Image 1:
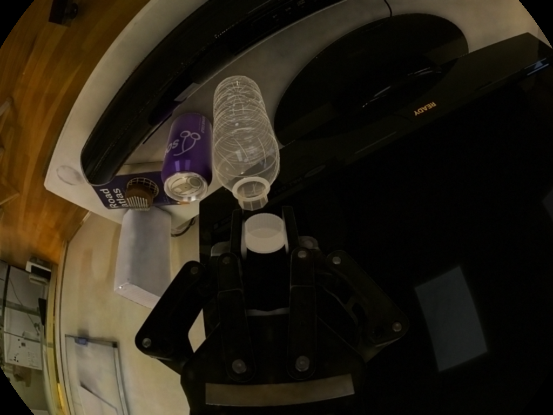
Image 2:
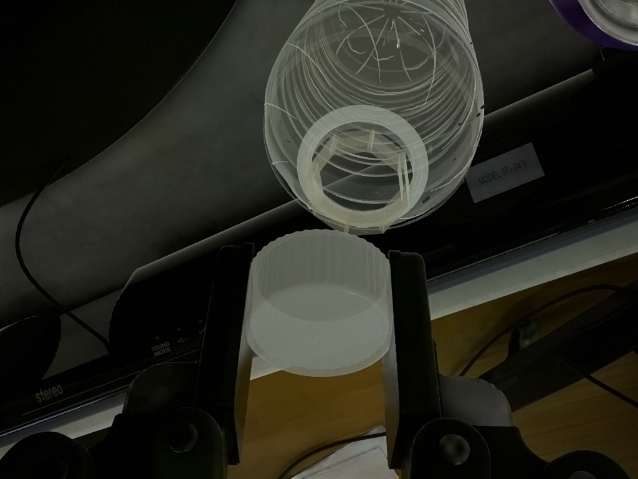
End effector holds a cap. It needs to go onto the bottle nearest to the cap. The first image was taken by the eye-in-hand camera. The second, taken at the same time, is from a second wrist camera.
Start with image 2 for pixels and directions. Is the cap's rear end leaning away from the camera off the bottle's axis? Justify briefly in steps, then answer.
If it were straight, the cap would be seen about 35° from end-on
It's seen about 48° from end-on
Its rear end leans 48 - 35 = 13° away from the camera, so its leading end points towards the camera
Answer: Yes

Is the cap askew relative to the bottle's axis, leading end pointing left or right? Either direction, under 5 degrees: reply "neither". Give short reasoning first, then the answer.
Leading end at (320, 281)
10 mm back along its center line: (320, 320)
If it were straight, that would be at (313, 311)
The difference has a component of 8.0 px right
At about 5.33 px/mm, that's 8.0 / 5.33 = 1.5 mm
Its rear end leans asin(1.5 / 10) = 9° that way, so its leading end points left
Answer: Left

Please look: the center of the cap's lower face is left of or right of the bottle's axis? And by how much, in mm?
Left, 3.5 mm

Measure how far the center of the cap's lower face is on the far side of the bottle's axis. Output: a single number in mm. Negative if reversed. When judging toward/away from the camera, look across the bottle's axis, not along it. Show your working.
Image 2: leading end at (320, 281), bottle at (356, 192)
Image 1: leading end at (264, 227), bottle at (253, 202)
Let g be the gap along the axis, d the offset away from image 2's camera, and s the offset to the right in image 2
s ≈ -3.5 mm
In image 2 it looks 18.6 mm out along the axis: 0.46 g + 0.89 d + 0.02 s = 18.6
In image 1 it looks 18.6 mm out along the axis: 0.83 g - 0.56 d - 0.08 s = 18.6
Solving: g = 26.9 mm, d = 7.1 mm
Answer: 7.1
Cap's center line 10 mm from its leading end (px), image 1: (264, 238)
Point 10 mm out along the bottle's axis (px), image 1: (255, 213)
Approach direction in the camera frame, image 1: [-0.20, -0.83, 0.52]
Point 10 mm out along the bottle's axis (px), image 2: (352, 213)
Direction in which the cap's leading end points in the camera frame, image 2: [0.02, -0.70, 0.71]
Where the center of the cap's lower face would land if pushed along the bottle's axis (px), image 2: (336, 216)
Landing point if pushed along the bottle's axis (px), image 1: (258, 196)
